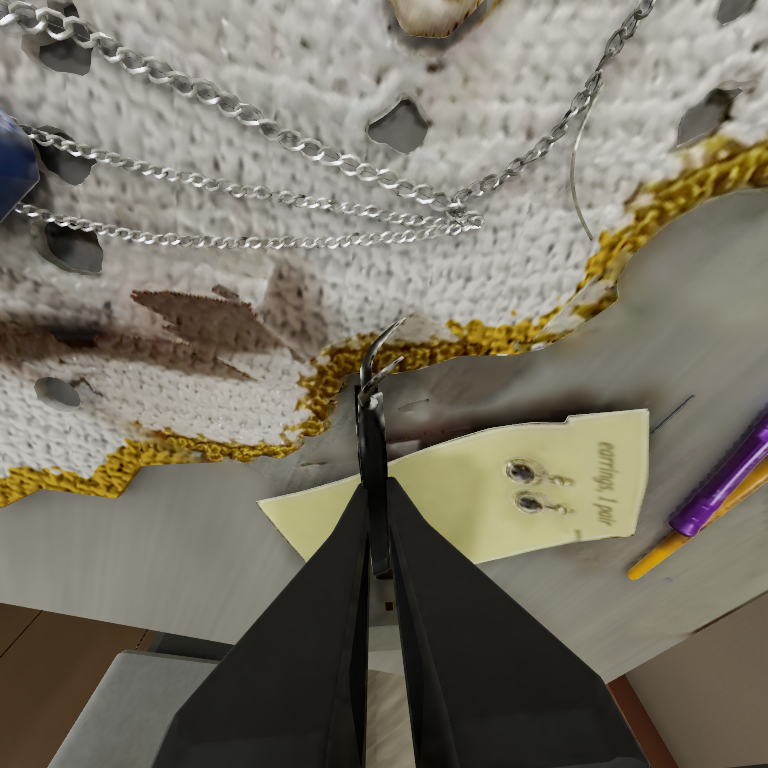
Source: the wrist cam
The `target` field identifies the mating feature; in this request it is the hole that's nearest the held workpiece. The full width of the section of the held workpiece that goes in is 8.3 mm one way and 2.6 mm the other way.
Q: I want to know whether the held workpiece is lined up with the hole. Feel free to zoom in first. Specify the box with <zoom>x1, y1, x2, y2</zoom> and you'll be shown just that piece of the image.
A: <zoom>320, 520, 420, 620</zoom>
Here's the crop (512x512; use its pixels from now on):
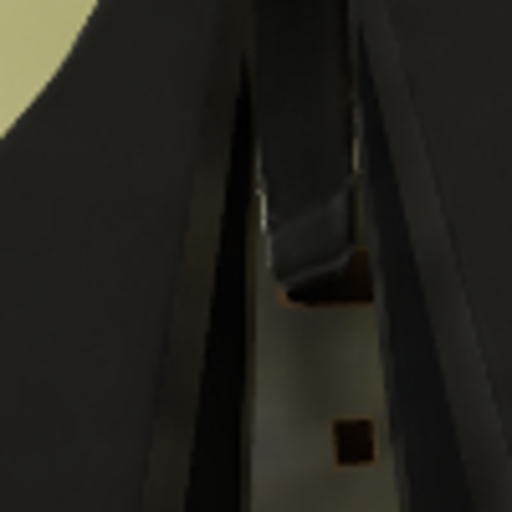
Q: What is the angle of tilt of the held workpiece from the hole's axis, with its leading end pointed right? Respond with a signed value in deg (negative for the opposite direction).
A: 3
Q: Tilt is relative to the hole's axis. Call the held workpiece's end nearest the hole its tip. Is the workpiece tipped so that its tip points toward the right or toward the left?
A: Its tip points toward the right.
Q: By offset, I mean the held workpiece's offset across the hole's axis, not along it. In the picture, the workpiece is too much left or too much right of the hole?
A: Too much left
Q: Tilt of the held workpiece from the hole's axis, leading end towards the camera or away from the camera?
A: Away
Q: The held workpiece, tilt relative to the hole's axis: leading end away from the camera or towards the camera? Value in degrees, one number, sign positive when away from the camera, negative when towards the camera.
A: 7
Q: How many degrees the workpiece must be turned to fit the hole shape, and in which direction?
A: 10° clockwise
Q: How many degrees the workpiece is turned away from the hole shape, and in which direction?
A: 10° counterclockwise
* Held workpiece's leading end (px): (313, 274)
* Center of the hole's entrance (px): (341, 278)
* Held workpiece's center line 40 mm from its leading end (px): (298, 34)
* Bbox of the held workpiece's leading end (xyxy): [277, 256, 348, 293]
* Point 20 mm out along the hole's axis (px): (352, 142)
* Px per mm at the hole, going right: 10.6
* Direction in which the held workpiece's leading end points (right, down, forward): [0.02, 0.83, 0.55]
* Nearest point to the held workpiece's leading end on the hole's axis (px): (342, 266)
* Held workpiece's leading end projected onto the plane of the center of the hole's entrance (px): (312, 286)
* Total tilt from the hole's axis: 8°
